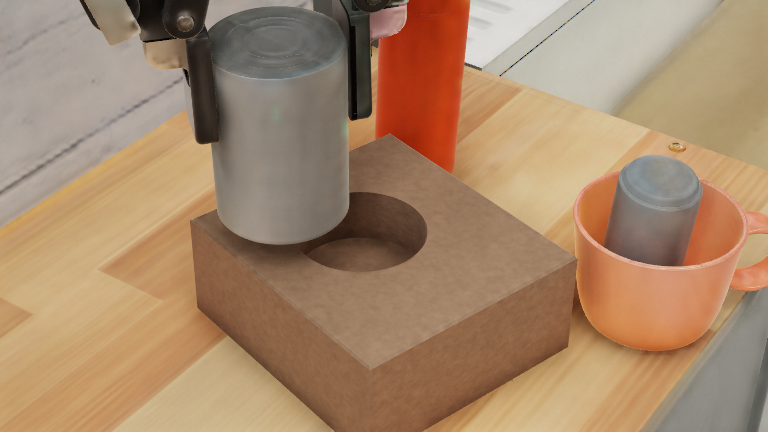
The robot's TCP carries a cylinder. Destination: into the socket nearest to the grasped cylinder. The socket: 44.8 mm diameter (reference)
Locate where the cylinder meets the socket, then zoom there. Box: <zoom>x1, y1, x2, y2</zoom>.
<zoom>90, 0, 520, 430</zoom>
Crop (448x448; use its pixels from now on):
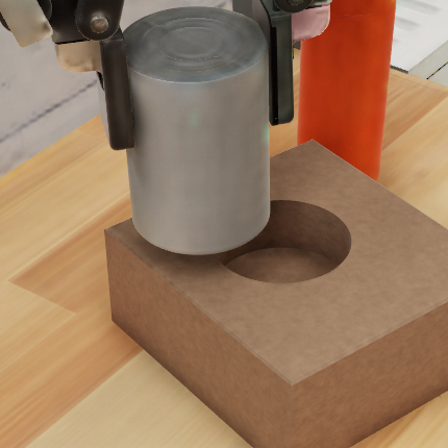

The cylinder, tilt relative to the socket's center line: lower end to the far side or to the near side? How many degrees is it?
far side, 1 degree

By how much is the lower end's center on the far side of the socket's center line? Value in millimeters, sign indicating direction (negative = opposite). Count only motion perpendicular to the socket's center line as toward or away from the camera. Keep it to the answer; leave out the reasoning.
-1.6

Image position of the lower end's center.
(201, 213)

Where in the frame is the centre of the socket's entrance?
(281, 240)

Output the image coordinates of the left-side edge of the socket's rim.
(211, 241)

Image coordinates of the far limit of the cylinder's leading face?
(201, 173)

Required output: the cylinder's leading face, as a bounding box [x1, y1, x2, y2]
[132, 173, 270, 255]

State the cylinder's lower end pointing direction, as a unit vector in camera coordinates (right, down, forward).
[0.00, 0.80, 0.60]

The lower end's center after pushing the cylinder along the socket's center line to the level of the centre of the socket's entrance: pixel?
(202, 244)
